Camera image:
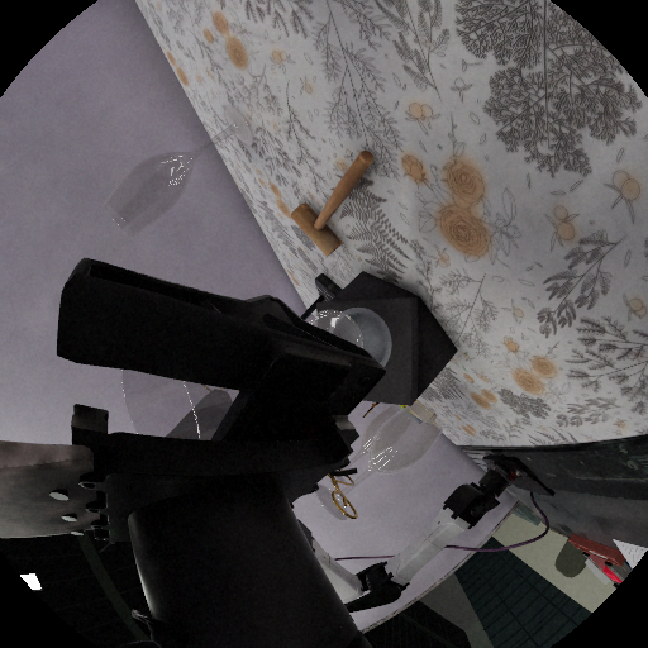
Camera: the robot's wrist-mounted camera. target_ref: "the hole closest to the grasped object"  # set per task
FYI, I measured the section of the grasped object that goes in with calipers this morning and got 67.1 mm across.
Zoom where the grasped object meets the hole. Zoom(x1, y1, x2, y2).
zoom(80, 140, 470, 530)
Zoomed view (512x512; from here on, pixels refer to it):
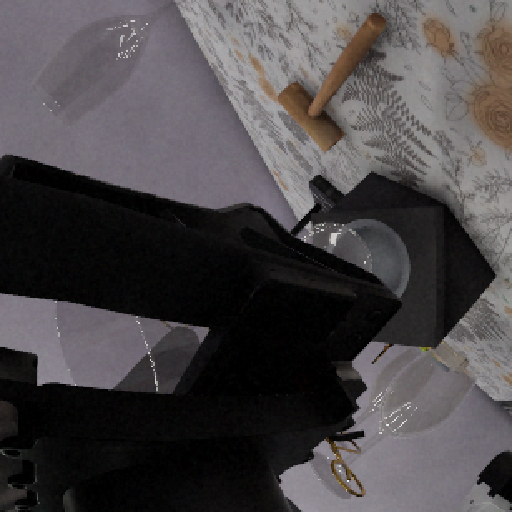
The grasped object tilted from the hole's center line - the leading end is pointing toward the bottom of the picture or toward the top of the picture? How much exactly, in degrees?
4 degrees up
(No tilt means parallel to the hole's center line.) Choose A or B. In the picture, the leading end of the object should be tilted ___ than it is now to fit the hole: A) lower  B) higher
A
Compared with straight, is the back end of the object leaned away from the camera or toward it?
Toward the camera
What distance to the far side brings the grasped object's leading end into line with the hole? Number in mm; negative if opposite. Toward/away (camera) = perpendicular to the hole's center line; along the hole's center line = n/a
-8
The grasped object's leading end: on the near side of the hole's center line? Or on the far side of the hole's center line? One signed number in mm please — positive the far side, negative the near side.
8
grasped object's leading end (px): (330, 266)
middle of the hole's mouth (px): (365, 266)
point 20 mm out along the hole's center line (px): (354, 269)
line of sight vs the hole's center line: 27 degrees
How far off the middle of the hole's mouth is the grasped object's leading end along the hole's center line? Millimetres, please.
Unclear from this far: about 22 to 54 mm. A closer look would help.
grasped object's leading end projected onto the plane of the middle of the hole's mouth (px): (355, 261)
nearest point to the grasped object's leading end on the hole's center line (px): (340, 272)
